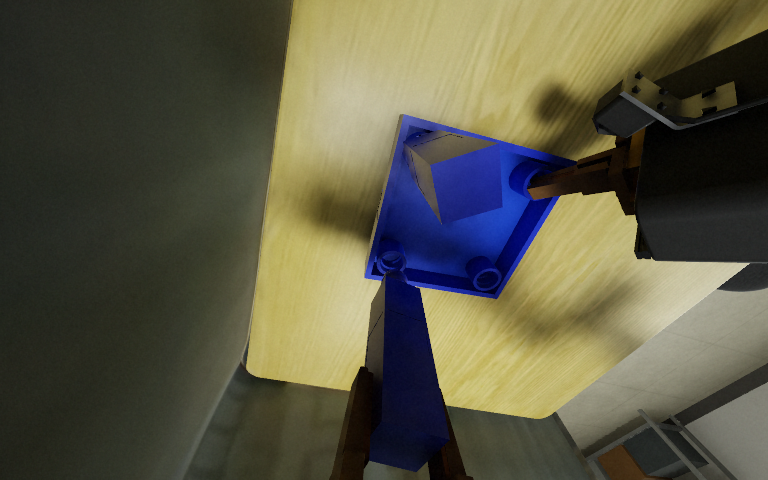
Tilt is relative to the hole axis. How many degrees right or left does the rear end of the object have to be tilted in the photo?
3° right.

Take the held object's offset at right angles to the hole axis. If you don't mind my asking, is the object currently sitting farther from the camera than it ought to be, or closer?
closer

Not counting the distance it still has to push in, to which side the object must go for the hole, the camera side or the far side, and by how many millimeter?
To the far side, 8.0 mm.

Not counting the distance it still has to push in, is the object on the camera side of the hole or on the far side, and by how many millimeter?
On the camera side, 8.0 mm.

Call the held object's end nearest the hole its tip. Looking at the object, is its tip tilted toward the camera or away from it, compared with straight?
away

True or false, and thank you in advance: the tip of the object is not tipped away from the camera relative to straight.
False

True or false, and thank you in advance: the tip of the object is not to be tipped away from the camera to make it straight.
True
